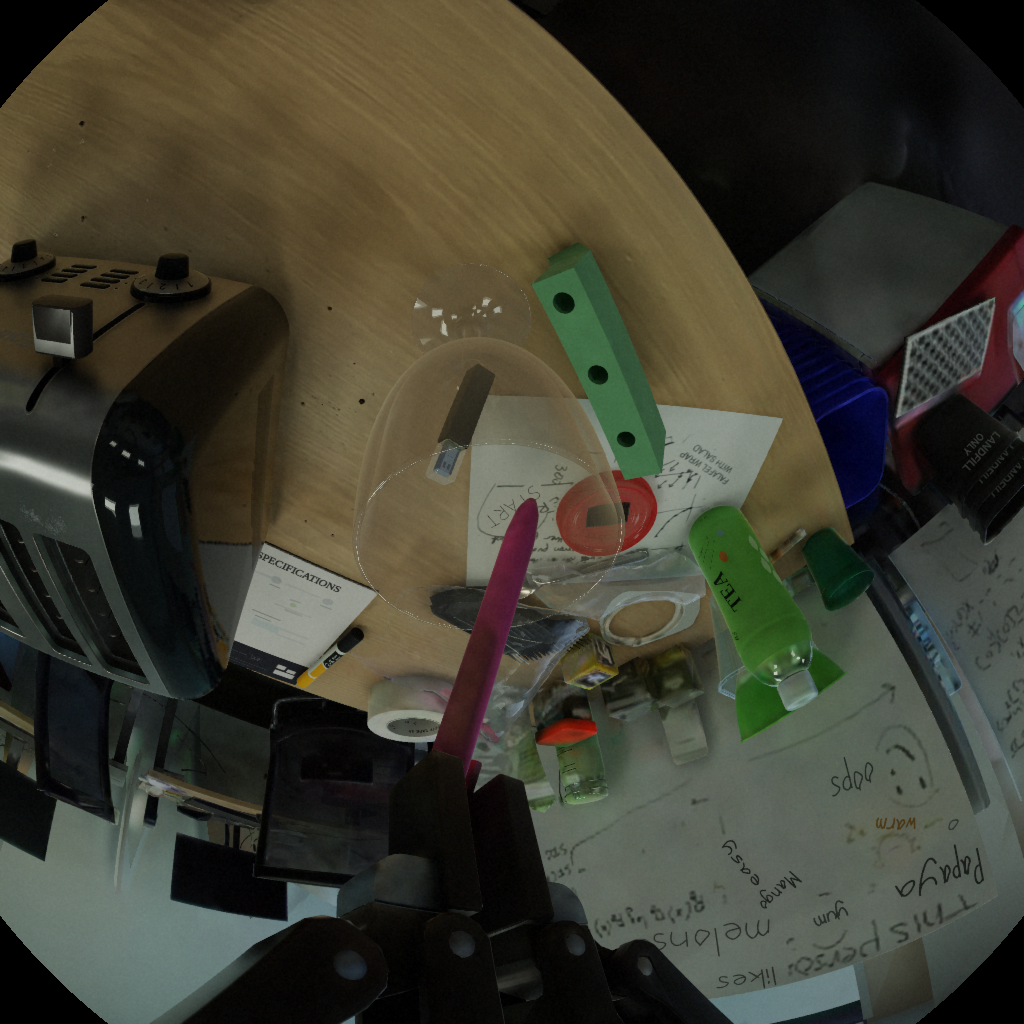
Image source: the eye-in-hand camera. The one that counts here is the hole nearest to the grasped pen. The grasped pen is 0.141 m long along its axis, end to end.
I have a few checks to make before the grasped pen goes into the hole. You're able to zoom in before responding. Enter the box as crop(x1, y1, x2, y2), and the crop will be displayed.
crop(390, 280, 710, 600)
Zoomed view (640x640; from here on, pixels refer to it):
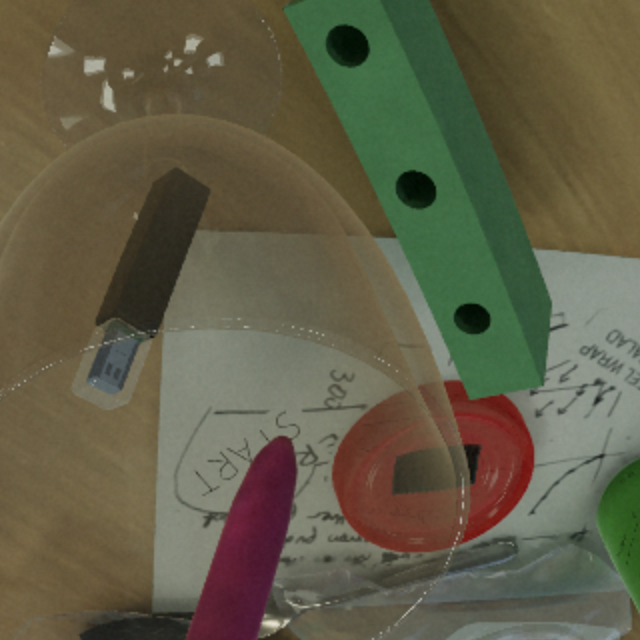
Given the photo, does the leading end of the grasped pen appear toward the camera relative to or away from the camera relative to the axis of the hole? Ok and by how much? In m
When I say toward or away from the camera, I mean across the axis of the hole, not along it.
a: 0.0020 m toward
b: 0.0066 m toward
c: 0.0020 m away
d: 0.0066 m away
b
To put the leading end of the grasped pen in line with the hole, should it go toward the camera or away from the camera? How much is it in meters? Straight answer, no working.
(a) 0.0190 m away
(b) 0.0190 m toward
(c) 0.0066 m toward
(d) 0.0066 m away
d
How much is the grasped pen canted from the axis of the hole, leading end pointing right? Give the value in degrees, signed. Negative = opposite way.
-5
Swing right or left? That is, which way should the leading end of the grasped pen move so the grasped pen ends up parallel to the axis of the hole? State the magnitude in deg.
5 degrees right
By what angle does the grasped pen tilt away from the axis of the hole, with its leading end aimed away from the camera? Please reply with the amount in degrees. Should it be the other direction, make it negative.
-2
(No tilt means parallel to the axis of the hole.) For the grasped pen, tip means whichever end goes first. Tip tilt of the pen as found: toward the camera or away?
As found, the tip is tilted 2° toward the camera.
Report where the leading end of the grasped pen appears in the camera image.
(284, 438)
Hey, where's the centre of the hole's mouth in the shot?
(415, 190)
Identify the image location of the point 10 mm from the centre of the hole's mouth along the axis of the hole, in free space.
(409, 206)
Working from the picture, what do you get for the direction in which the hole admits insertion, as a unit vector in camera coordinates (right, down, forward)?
[0.32, -0.68, 0.66]
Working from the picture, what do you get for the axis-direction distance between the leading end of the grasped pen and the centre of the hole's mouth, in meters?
0.1120
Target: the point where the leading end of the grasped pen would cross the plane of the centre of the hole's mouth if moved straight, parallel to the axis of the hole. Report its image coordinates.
(402, 161)
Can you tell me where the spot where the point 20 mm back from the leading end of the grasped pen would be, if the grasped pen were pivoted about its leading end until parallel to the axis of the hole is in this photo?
(248, 523)
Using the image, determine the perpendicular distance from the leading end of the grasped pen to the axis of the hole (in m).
0.0089
